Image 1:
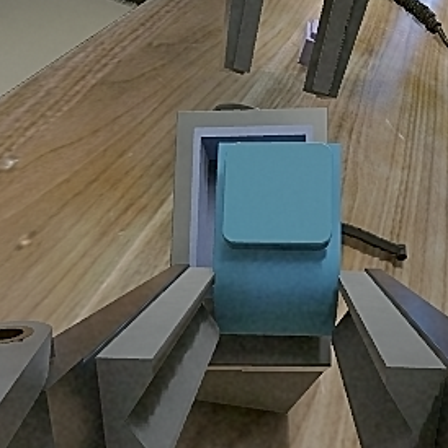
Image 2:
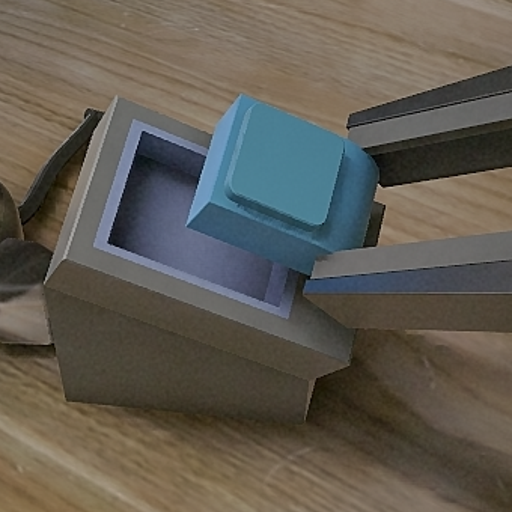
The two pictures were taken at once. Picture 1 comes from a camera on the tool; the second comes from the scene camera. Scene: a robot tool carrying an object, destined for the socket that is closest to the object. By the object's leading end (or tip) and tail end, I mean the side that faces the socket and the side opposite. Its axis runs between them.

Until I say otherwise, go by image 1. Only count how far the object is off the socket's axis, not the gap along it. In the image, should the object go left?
Yes

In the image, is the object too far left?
No

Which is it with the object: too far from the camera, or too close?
Too close to the camera, 18 mm.

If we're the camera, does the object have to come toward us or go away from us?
away from us
